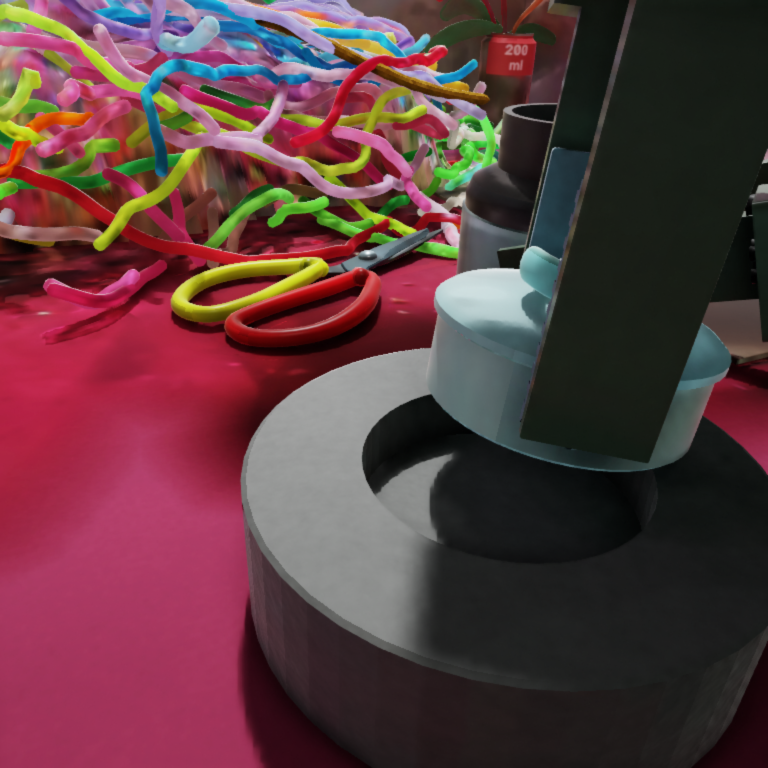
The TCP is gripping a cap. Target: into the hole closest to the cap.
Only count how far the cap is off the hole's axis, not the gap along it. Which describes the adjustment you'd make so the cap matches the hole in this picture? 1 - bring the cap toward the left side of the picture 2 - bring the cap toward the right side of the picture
1
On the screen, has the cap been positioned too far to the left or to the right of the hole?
It has been positioned too far to the right.
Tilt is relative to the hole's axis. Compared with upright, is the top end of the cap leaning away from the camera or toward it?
away
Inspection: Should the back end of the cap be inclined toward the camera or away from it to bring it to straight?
The back end should be inclined 6° toward the camera.
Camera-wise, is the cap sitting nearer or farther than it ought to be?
farther
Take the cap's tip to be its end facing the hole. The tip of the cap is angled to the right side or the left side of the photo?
It is angled to the left side.
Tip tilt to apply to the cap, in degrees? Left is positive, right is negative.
-5°
